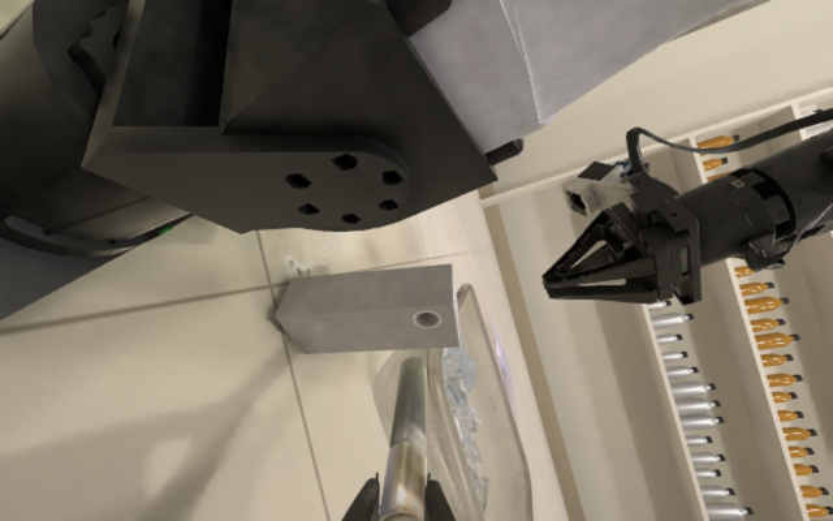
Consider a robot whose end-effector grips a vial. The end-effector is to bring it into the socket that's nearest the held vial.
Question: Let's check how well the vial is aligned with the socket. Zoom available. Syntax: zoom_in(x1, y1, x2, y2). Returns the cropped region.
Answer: zoom_in(290, 260, 510, 480)
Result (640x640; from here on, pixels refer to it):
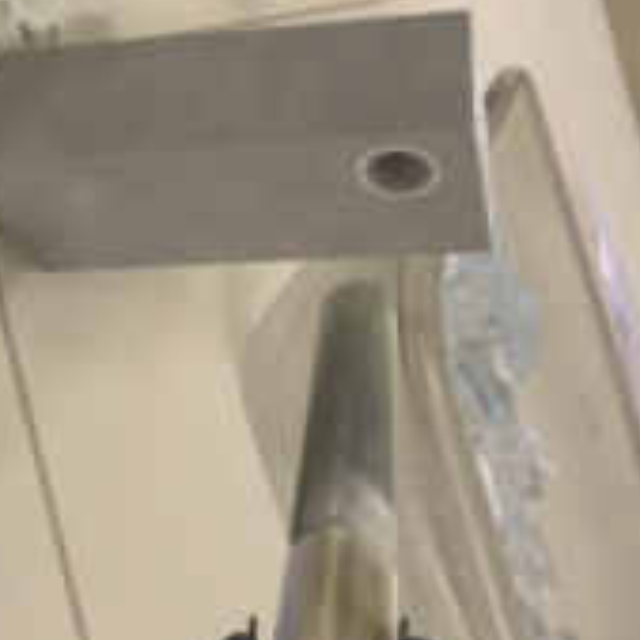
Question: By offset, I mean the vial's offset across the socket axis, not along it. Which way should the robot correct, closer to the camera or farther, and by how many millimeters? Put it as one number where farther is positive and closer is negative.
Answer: +4.5 mm
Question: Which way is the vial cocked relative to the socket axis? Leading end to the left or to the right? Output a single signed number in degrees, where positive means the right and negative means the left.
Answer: 0
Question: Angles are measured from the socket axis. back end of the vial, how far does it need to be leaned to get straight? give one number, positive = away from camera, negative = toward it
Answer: +26°
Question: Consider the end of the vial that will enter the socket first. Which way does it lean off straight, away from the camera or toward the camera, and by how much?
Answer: Away from the camera, 26°
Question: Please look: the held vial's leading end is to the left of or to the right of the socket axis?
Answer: left
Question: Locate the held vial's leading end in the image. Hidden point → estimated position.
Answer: (359,310)
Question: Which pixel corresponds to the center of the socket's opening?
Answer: (398,172)
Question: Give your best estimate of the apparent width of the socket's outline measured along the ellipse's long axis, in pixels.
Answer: 70
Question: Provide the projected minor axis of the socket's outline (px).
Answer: 41
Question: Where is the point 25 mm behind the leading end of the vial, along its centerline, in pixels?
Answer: (352,404)
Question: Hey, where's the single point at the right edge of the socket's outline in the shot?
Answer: (434,174)
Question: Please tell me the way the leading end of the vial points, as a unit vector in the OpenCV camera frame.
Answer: [0.04, -0.30, 0.95]
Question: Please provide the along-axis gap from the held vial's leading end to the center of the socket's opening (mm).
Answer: 35.5
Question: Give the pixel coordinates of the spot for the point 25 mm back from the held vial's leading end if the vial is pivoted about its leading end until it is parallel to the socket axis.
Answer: (349,447)
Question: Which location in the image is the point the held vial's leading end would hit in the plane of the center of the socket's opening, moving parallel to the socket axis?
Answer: (369,158)
